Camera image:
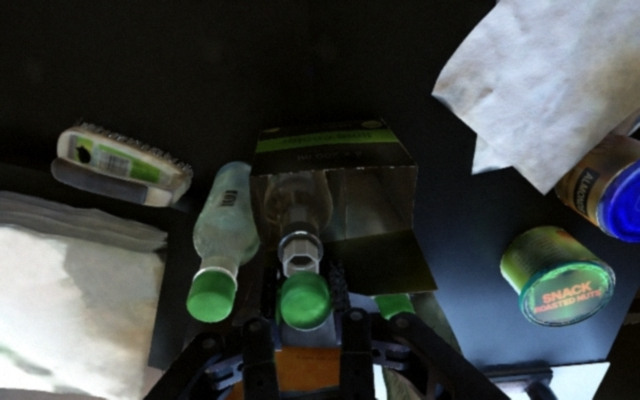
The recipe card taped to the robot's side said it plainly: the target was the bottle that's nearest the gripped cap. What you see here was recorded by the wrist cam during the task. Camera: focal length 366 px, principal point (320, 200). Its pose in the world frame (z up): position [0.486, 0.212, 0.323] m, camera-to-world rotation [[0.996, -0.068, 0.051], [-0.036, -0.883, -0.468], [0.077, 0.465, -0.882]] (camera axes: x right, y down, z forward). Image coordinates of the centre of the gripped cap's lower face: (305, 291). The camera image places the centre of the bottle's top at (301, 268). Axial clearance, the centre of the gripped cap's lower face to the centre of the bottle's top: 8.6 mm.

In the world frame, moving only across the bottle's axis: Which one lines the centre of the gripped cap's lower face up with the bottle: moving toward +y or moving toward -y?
+y
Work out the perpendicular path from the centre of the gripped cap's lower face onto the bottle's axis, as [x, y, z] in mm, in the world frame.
[-1.4, 9.2, 0.0]
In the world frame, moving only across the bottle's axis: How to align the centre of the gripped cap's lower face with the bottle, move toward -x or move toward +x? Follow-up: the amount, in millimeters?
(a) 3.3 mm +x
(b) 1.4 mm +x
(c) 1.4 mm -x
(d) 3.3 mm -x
c
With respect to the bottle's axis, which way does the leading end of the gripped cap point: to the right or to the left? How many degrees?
Right, 0.3 deg
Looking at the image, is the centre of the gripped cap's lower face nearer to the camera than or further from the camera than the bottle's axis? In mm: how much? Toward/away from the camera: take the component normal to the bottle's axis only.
Further, 9.2 mm
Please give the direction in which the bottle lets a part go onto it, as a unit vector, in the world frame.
[0.00, 0.00, -1.00]
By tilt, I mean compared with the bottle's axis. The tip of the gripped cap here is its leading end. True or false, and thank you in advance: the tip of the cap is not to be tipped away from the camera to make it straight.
True
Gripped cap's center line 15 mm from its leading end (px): (306, 308)
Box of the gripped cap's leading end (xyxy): [281, 270, 329, 312]
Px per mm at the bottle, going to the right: 1.8
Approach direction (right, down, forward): [-0.08, -0.46, 0.88]
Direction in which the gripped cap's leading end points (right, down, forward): [-0.07, -0.32, 0.94]
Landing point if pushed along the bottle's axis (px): (304, 281)
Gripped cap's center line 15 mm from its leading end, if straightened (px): (306, 312)
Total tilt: 9.0 deg
